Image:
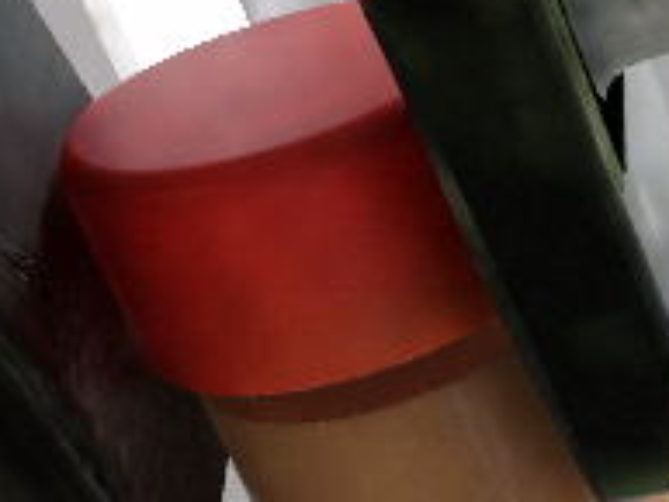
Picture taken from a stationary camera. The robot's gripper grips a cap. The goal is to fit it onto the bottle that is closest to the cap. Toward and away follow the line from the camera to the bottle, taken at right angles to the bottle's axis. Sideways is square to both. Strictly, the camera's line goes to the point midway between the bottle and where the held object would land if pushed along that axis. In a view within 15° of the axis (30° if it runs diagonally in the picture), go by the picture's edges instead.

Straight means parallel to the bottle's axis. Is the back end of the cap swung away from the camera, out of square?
Yes
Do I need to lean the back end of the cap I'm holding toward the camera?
Yes.
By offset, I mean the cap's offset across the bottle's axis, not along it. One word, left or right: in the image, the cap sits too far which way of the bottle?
left
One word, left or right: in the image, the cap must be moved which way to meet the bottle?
right
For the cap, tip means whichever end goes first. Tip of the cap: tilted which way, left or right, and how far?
3° to the left
